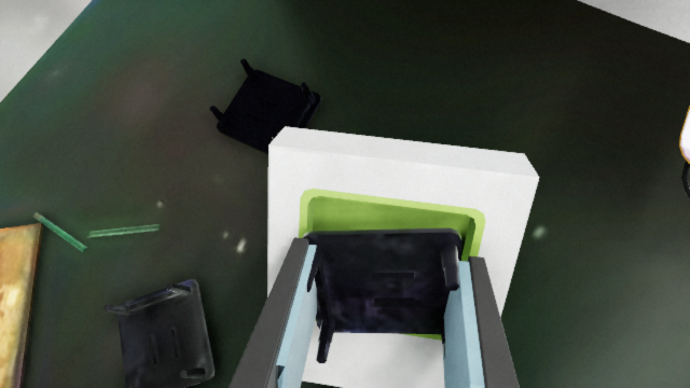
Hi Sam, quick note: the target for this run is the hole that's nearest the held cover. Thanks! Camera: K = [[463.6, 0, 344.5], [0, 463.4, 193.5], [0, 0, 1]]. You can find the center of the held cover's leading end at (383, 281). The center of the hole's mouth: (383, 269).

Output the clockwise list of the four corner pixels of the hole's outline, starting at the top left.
(307, 194), (478, 216), (451, 336), (302, 314)

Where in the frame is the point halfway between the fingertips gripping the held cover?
(383, 286)

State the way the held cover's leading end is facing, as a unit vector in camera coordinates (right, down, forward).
[0.11, -0.54, 0.84]

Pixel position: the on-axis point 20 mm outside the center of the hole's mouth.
(379, 310)

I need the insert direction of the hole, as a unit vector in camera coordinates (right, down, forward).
[0.13, -0.41, 0.90]

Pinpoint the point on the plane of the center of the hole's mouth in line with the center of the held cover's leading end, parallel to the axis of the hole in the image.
(384, 271)

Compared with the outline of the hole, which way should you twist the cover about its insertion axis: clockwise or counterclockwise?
Twist it clockwise.

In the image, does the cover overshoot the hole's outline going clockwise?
No.

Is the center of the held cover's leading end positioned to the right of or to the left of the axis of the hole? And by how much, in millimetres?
Right, 1 mm

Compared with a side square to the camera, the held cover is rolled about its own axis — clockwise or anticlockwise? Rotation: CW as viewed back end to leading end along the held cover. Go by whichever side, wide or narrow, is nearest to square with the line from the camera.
Anticlockwise

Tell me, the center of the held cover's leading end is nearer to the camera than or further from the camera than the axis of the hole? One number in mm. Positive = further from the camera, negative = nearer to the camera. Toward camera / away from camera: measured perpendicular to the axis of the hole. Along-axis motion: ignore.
1

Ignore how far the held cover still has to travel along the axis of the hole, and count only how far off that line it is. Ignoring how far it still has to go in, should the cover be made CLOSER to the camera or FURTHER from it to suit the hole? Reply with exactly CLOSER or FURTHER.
CLOSER

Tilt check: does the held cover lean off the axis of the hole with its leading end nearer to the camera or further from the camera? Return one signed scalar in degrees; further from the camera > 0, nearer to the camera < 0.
-8

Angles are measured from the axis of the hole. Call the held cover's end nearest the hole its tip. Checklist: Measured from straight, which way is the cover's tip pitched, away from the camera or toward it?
The tip is pitched 8° toward the camera.

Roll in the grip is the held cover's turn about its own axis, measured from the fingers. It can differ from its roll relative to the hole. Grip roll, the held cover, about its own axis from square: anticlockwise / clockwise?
Anticlockwise
